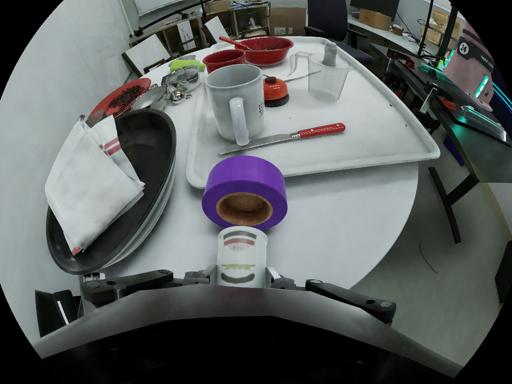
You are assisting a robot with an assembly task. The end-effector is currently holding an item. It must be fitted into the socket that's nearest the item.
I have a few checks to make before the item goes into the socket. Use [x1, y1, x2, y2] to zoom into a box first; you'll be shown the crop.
[170, 150, 310, 290]
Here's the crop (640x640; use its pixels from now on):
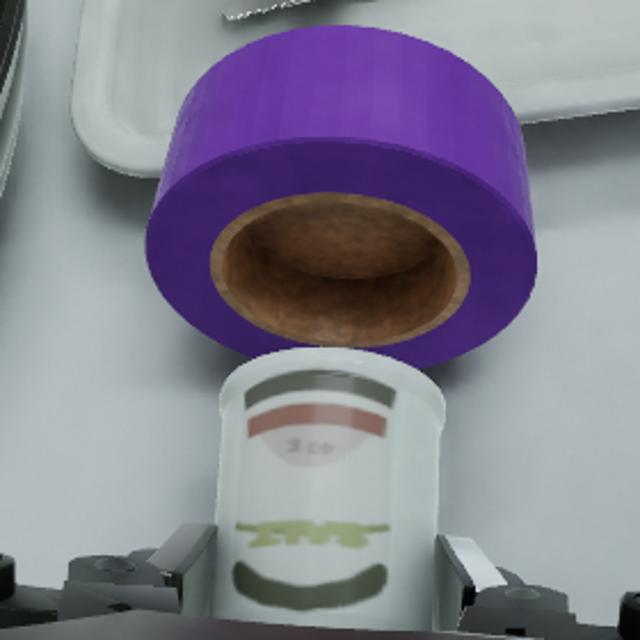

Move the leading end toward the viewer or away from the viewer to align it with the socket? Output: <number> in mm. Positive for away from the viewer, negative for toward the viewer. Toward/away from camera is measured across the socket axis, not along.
-10.1

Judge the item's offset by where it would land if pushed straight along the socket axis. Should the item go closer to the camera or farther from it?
Closer

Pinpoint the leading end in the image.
(332, 404)

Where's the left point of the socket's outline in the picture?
(222, 270)

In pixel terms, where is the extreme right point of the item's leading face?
(444, 410)

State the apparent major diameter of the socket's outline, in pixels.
236

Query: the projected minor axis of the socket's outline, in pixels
138

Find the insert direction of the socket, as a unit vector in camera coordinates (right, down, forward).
[0.02, -0.74, 0.67]

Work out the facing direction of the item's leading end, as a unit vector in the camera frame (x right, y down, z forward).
[0.01, -0.73, 0.68]

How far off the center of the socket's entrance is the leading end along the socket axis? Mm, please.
23.4 mm

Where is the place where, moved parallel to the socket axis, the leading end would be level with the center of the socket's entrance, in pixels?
(339, 307)

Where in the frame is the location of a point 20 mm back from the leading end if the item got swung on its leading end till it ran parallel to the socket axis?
(326, 497)

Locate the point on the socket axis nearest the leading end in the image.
(332, 379)
